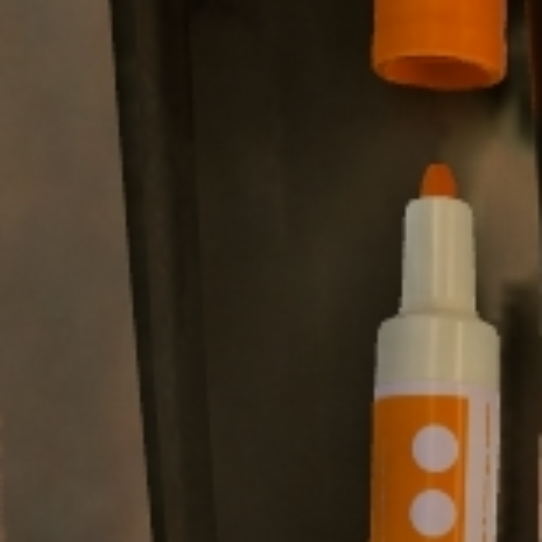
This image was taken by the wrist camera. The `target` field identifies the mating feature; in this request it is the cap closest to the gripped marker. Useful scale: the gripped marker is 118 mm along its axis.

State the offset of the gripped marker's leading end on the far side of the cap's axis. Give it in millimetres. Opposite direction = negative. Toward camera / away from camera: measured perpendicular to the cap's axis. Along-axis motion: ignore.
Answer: 7.0
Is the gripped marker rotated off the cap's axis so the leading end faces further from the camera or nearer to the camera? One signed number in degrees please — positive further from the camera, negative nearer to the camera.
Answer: 10.4
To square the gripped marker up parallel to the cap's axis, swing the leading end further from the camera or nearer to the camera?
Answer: Nearer
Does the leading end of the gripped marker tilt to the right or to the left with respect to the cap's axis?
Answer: Left
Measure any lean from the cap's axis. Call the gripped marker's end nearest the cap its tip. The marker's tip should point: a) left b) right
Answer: b
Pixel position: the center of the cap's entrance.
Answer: (438, 73)
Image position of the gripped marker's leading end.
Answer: (438, 166)
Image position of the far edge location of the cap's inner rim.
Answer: (438, 86)
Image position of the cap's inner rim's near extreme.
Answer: (438, 59)
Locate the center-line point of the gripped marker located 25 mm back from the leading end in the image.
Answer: (438, 329)
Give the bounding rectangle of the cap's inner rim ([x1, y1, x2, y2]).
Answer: [387, 58, 489, 86]
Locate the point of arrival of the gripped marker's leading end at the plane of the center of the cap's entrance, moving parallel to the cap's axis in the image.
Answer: (441, 86)
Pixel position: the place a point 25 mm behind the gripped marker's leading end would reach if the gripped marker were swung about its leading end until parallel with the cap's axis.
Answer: (431, 333)
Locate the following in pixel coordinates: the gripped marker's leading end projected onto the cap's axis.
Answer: (435, 156)
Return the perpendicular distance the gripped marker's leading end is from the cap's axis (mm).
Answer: 7.1 mm
